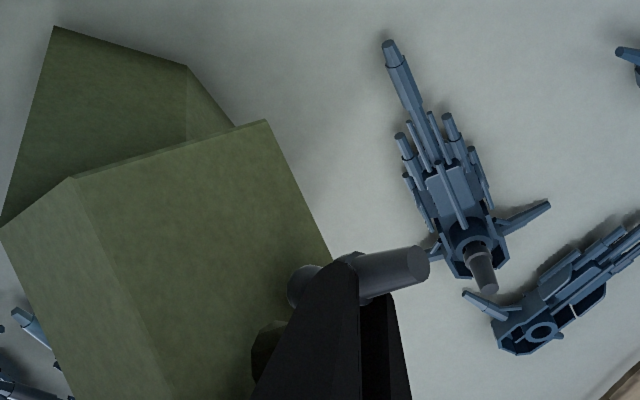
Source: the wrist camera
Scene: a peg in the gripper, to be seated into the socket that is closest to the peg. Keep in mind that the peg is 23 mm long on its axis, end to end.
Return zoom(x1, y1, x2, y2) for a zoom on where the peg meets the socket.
zoom(160, 60, 500, 400)
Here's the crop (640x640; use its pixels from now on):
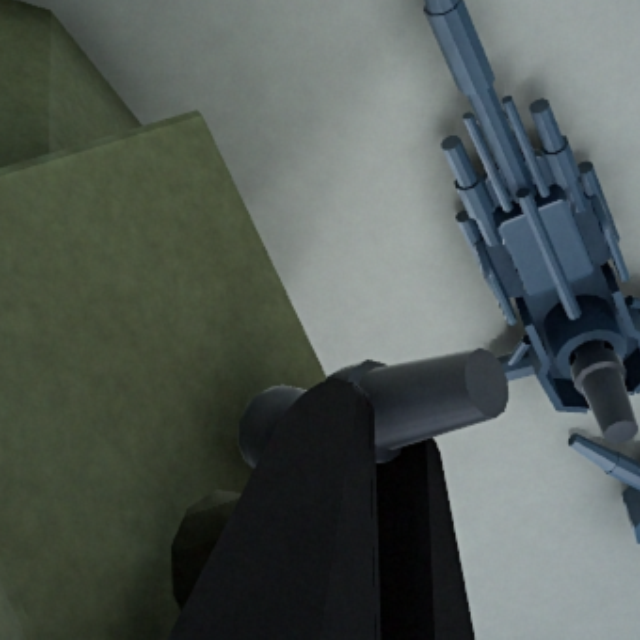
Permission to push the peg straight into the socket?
Not yet. Tilt the peg's rear end 4.6 deg up in the image, pivoting on its leading end. Move the peg 9.4 mm down in the image and 2.7 mm toward the camera. Then push it straight in.
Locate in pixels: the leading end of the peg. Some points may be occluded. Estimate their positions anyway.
[251, 441]
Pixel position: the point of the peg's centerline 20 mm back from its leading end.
[452, 392]
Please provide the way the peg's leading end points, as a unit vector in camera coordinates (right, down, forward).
[-0.71, 0.25, 0.66]
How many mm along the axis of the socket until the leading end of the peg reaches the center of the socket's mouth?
2.9 mm
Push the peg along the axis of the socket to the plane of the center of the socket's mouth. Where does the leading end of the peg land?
[227, 450]
